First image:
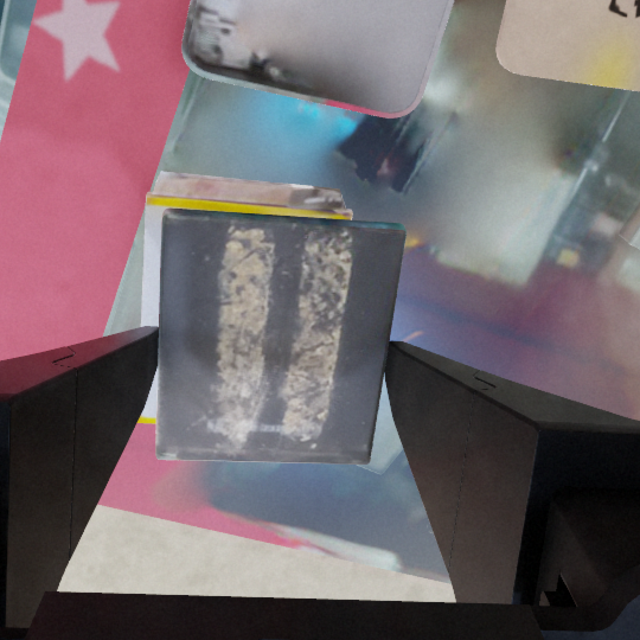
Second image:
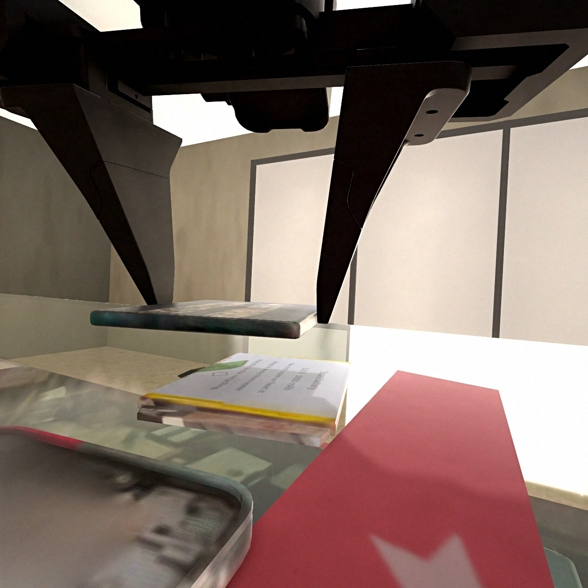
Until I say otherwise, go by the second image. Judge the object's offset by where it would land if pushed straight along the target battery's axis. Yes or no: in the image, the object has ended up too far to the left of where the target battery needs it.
Yes
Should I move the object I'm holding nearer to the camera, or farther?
I should move it farther.
